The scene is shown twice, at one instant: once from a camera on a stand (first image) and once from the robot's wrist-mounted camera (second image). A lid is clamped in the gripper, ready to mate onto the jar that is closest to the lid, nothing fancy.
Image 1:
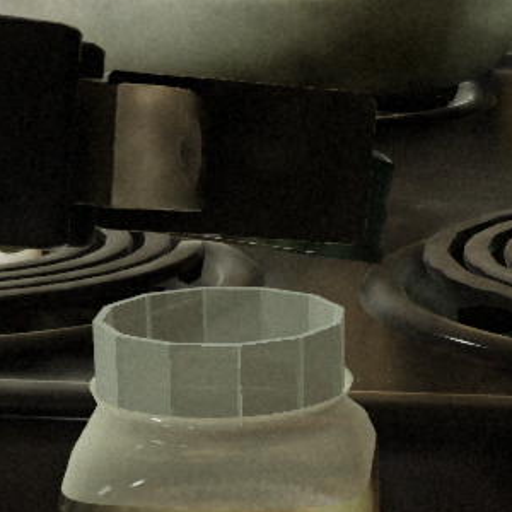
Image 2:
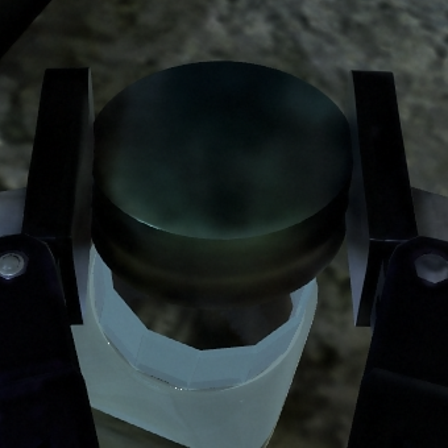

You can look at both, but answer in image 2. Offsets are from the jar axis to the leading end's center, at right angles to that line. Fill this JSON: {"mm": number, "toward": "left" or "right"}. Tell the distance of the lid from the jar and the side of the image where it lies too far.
{"mm": 0.9, "toward": "left"}
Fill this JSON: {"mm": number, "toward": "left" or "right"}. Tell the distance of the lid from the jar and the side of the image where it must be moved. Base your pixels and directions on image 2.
{"mm": 0.9, "toward": "right"}
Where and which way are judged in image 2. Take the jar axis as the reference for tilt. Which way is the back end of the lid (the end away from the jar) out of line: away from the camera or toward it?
Away from the camera
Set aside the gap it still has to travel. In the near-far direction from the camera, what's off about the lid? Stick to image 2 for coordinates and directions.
It's too far from the camera.
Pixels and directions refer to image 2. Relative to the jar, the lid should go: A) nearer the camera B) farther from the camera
A
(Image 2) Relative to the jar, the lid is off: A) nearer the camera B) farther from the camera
B
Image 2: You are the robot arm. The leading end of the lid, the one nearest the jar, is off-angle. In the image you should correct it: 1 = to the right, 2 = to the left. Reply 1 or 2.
2
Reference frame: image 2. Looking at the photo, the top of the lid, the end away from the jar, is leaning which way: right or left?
left
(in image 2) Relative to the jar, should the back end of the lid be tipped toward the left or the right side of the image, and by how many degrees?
Toward the right side, 12 degrees
